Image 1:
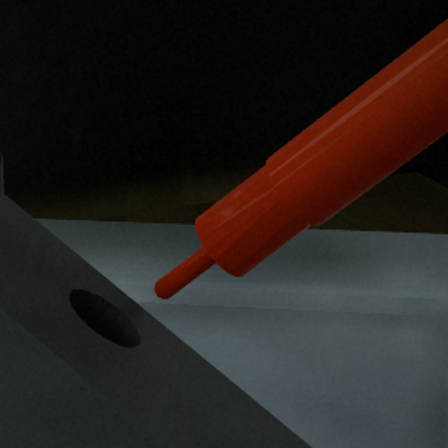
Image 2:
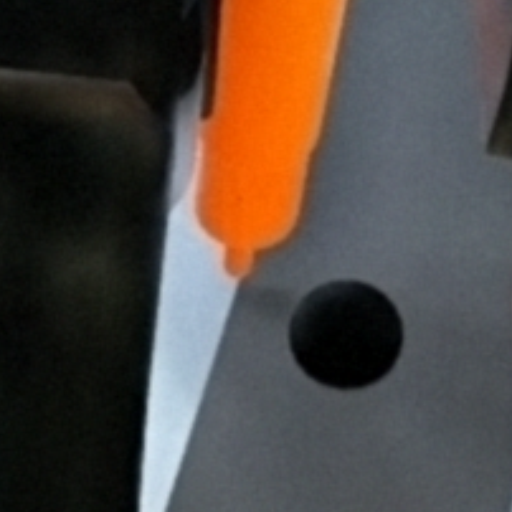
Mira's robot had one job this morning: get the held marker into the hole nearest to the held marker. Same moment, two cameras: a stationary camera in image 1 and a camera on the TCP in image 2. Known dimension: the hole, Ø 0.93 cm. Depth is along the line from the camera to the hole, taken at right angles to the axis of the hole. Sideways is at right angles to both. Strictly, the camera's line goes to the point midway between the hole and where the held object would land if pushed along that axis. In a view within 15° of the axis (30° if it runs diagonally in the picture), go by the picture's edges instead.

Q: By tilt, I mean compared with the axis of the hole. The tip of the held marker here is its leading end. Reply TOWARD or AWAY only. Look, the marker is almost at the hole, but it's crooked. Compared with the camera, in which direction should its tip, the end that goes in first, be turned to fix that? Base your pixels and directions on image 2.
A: AWAY
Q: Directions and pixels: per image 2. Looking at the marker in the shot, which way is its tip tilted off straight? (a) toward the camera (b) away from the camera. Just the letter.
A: a
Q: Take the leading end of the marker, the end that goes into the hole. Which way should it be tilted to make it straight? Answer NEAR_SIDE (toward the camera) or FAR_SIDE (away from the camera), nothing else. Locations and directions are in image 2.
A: FAR_SIDE
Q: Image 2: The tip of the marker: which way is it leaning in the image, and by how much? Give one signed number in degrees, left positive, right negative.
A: 7°
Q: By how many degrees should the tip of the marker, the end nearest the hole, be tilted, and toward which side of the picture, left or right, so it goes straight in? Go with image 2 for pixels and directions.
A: 7° to the right
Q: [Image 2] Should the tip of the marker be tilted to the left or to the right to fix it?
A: The tip should be tilted to the right.
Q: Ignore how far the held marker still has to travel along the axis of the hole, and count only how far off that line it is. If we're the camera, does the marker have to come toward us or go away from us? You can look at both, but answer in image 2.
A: toward us
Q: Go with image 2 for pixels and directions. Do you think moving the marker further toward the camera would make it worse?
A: No
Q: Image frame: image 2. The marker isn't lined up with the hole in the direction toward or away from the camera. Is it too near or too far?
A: Too far
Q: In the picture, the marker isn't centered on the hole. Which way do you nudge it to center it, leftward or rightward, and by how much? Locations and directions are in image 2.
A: Rightward, 8.7 mm
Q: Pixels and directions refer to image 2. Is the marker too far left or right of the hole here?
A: left
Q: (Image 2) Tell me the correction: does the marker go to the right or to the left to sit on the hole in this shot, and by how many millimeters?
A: To the right, 8.7 millimeters
